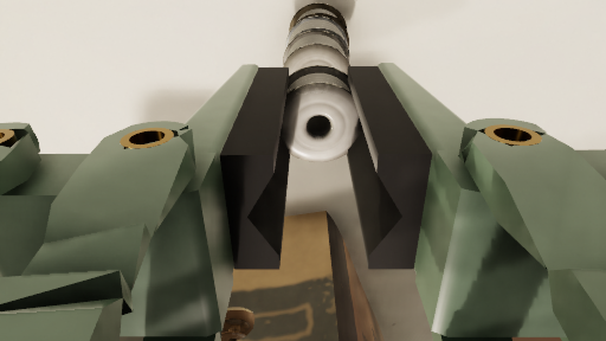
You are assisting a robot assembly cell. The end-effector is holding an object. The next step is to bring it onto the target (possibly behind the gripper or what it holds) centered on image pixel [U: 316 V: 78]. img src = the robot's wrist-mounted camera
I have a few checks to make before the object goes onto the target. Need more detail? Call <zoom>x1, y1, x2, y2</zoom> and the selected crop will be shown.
<zoom>220, 0, 430, 210</zoom>
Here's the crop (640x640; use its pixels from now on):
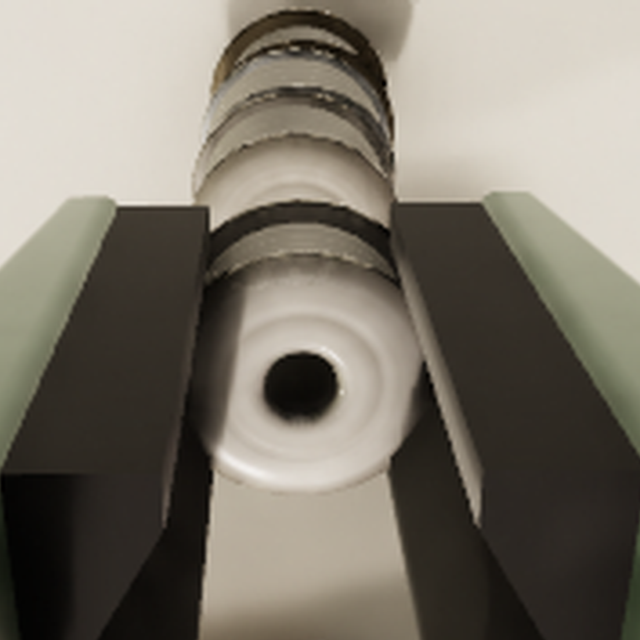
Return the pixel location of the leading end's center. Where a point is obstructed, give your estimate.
(298, 317)
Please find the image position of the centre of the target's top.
(294, 241)
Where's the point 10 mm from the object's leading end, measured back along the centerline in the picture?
(301, 376)
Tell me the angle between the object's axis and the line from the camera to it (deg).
27°
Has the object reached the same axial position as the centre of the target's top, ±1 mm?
No
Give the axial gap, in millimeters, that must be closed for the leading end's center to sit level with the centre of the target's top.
21.5 mm
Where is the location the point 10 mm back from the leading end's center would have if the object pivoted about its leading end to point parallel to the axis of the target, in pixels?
(301, 383)
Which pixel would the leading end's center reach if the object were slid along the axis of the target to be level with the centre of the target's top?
(293, 202)
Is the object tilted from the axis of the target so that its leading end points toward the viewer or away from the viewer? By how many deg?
Away, 4°
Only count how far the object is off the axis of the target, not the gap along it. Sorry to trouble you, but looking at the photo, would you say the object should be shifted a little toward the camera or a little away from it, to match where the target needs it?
away
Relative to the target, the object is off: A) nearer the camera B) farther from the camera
A
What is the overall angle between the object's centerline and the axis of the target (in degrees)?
4°
